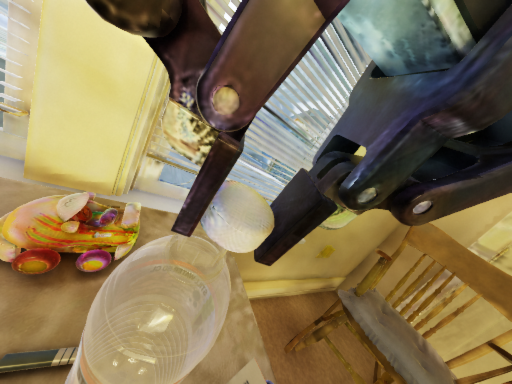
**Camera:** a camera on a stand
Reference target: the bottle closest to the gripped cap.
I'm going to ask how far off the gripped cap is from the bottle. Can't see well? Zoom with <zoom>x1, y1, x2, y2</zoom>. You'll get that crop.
<zoom>120, 150, 290, 320</zoom>
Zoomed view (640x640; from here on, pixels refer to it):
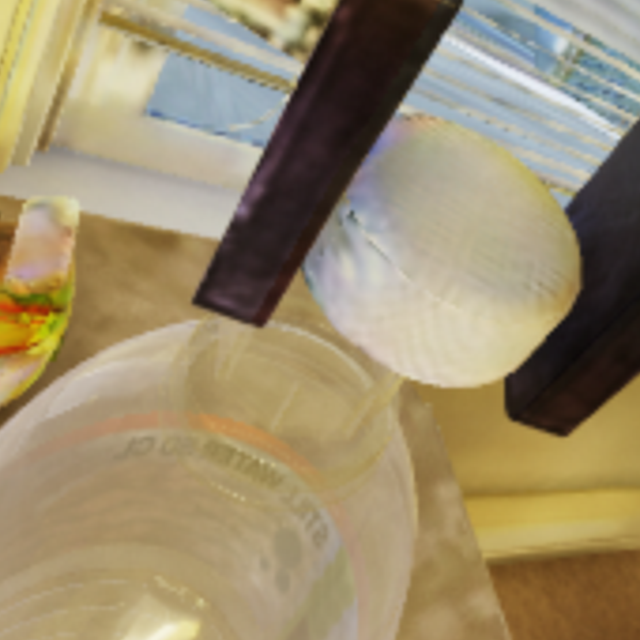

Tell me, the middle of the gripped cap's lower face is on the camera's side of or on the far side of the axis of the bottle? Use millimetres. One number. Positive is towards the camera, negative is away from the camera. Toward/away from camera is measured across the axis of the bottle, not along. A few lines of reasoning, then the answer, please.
Lower end at (426, 265), bottle at (330, 323)
Gap along the axis ≈ 17.1 mm
Pushed straight on, it lands at (357, 375)
Its miss has a component of 32.2 px towards the camera
Scale that way ≈ 5.51 px/mm
Offset = 32.2 / 5.51 = 5.8 mm
So: 5.8

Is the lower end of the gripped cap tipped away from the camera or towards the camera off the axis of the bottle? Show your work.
If it were straight, the gripped cap would be seen about 61° from end-on
It's seen about 49° from end-on
Its top leans 61 - 49 = 12° towards the camera, so its lower end points away from the camera
So: Away

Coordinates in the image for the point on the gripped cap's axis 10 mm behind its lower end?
(472, 205)

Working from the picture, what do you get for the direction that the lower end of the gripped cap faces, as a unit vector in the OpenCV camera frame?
[-0.54, 0.71, 0.46]

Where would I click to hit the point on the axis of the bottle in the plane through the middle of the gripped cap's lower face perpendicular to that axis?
(393, 218)

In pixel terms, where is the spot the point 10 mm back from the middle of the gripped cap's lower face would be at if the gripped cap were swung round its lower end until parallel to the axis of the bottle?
(471, 194)
